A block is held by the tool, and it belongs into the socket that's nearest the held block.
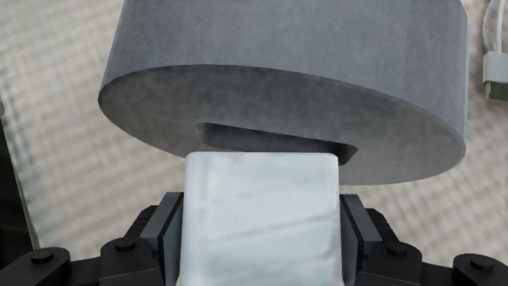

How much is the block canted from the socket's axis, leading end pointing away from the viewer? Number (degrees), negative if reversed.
-1
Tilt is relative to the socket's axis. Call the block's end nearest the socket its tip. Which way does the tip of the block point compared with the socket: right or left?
Left
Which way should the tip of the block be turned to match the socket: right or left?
Right
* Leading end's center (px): x=262, y=160
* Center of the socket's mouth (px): x=274, y=145
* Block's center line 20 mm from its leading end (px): x=261, y=215
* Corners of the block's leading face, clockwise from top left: x=184, y=150, x=340, y=151, x=328, y=168, x=196, y=167
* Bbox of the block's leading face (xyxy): [184, 150, 340, 168]
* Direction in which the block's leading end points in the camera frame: [0.02, -0.97, 0.26]
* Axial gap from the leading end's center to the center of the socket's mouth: 6.8 mm
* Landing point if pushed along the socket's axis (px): x=264, y=142
